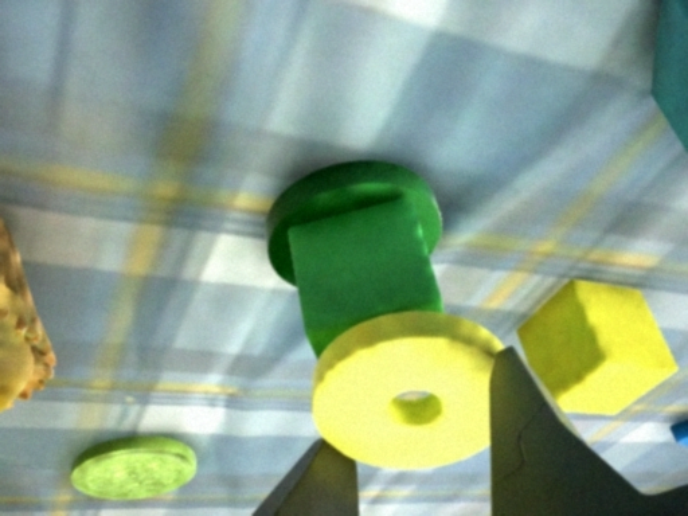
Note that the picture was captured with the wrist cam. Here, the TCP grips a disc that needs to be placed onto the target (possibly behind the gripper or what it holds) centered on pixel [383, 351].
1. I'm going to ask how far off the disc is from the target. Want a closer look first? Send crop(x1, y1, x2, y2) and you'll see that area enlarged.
crop(240, 196, 560, 516)
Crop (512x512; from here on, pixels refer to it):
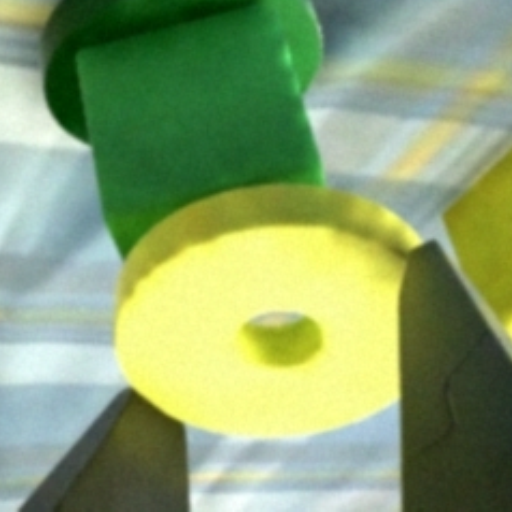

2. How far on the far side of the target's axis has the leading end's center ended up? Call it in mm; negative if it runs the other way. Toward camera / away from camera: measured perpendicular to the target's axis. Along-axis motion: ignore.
1.7

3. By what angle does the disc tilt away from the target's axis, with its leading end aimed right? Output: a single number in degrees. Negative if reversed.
6.3

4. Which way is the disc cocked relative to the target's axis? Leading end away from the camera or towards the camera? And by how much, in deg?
away, 14.2°

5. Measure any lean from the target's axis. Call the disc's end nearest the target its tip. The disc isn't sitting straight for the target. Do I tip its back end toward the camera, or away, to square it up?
Away

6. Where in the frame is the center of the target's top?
(229, 248)

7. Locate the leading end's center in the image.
(274, 296)

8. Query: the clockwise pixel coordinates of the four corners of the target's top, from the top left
(100, 222), (324, 165), (341, 270), (146, 319)

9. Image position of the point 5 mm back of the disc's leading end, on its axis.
(277, 324)

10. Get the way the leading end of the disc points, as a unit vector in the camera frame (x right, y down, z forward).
[-0.02, -0.64, 0.77]

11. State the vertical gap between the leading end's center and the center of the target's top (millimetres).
8.1 mm

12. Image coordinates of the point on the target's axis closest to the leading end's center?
(240, 298)

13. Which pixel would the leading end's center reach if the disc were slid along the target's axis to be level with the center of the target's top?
(261, 246)

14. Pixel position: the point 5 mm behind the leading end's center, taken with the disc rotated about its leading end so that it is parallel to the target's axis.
(282, 329)
